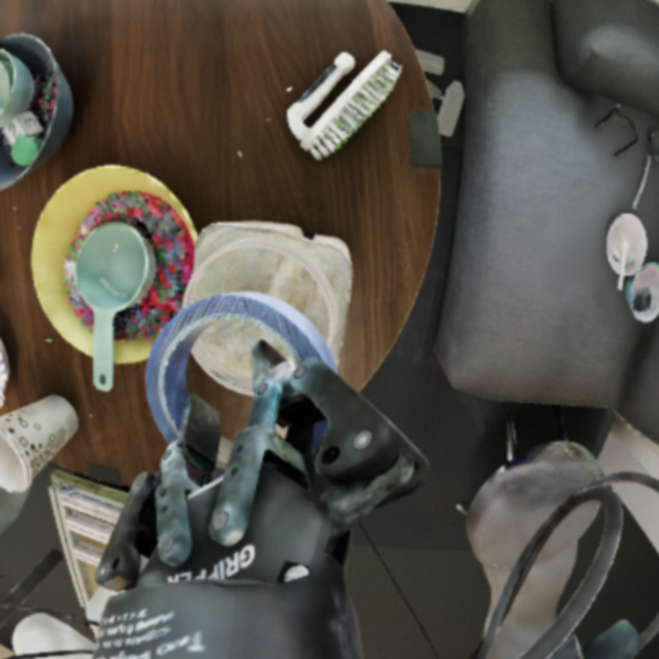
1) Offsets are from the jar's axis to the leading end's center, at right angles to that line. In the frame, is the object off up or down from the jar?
down
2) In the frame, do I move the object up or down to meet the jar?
up
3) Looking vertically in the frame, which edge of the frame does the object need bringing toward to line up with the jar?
The top edge
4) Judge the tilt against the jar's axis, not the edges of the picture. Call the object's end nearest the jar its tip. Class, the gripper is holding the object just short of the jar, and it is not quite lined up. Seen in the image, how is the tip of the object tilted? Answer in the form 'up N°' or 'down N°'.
down 6°
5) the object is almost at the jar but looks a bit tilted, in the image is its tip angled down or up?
its tip is angled down.
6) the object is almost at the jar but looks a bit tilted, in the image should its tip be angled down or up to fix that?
its tip should be angled up.
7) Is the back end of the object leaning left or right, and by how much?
Left, 6°
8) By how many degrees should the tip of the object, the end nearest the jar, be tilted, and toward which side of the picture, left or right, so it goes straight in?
6° to the left
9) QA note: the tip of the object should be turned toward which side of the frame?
Left
